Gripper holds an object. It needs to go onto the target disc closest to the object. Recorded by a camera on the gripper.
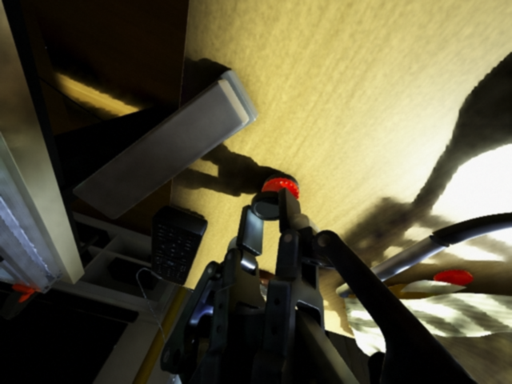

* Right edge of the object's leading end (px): (289, 204)
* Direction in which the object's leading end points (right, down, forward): [0.07, -0.71, 0.70]
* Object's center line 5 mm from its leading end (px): (270, 208)
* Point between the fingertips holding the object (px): (269, 203)
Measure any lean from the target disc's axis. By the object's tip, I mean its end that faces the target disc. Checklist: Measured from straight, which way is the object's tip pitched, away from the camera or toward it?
The tip is pitched 8° toward the camera.
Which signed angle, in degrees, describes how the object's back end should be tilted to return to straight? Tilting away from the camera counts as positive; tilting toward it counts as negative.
-8°
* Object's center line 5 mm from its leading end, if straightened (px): (269, 207)
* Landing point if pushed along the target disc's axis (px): (270, 199)
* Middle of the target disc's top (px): (279, 197)
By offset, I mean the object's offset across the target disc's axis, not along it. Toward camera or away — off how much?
3.2 mm away from the camera.
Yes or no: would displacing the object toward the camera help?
Yes
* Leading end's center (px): (270, 203)
